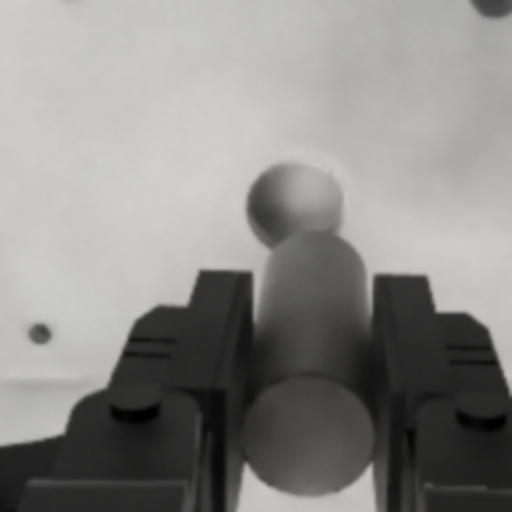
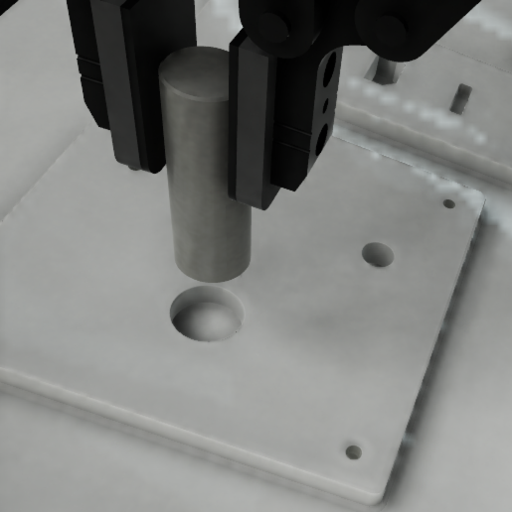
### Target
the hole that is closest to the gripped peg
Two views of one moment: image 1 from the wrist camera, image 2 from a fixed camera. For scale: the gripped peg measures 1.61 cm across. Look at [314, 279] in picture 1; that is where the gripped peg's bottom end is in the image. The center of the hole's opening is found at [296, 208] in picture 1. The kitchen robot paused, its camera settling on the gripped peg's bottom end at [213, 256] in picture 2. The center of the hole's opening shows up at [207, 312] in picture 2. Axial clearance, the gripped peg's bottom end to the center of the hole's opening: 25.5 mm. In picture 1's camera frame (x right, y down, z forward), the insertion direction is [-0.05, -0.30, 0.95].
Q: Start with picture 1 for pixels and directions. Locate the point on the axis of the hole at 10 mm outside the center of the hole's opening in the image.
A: [298, 227]
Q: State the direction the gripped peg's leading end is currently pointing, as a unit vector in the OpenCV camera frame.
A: [0.01, -0.29, 0.96]
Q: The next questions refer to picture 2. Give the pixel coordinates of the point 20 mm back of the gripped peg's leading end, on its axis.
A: [210, 191]
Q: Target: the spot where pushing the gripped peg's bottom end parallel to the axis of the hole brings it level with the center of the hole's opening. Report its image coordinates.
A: [210, 323]
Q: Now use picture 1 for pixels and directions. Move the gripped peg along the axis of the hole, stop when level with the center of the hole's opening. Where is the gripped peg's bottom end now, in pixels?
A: [307, 224]
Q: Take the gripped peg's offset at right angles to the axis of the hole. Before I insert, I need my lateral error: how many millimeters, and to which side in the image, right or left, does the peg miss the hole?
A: 1.5 mm, right
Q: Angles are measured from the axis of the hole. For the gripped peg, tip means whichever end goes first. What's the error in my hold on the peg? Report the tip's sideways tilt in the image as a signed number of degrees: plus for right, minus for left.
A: 3°
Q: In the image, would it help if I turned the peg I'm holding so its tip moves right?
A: No
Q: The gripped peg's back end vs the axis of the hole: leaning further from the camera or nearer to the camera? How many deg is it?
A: 1° nearer
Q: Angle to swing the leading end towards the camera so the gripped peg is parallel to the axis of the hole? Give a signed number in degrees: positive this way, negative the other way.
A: 1
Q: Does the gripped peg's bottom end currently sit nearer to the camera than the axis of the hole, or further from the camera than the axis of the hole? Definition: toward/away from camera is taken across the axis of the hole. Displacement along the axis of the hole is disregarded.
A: Further
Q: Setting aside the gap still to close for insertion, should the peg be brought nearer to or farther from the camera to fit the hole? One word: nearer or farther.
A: nearer
